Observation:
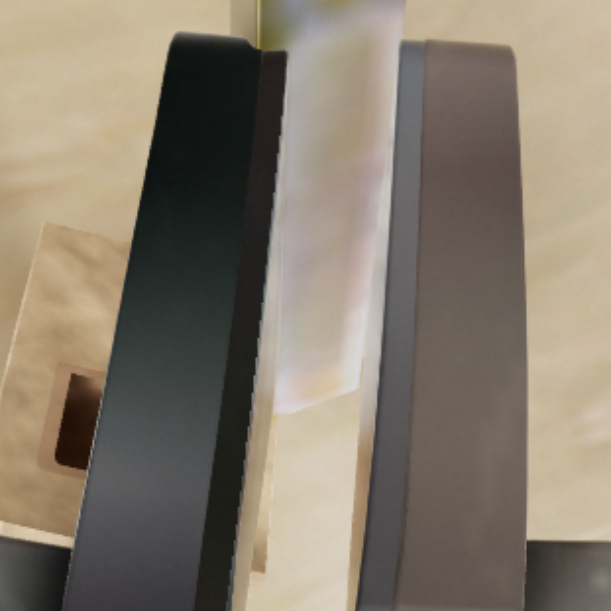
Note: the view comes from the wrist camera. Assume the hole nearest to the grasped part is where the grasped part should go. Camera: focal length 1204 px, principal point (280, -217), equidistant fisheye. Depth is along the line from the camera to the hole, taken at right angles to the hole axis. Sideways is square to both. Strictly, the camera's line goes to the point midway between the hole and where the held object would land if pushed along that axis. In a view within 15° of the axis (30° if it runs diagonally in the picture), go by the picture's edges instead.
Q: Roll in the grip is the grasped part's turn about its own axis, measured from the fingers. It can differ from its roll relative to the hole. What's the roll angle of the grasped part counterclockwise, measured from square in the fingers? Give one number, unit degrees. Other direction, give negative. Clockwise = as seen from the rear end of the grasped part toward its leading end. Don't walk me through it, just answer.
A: 24.6

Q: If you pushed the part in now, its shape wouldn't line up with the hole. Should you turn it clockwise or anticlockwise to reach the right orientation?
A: Turn it clockwise.

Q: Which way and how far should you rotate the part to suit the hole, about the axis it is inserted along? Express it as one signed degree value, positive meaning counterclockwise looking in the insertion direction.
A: -23.7°

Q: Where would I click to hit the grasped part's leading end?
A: (297, 391)

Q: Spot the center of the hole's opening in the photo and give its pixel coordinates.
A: (144, 435)

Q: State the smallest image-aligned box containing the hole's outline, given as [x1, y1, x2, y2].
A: [52, 372, 230, 497]

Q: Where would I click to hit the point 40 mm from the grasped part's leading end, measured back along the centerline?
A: (310, 56)

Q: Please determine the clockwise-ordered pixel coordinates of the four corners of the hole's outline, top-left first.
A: (71, 372), (230, 407), (221, 497), (52, 463)

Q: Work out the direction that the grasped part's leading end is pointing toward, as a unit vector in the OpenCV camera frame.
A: [-0.01, 0.86, 0.52]

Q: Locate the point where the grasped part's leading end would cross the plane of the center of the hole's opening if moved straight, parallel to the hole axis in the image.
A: (257, 457)
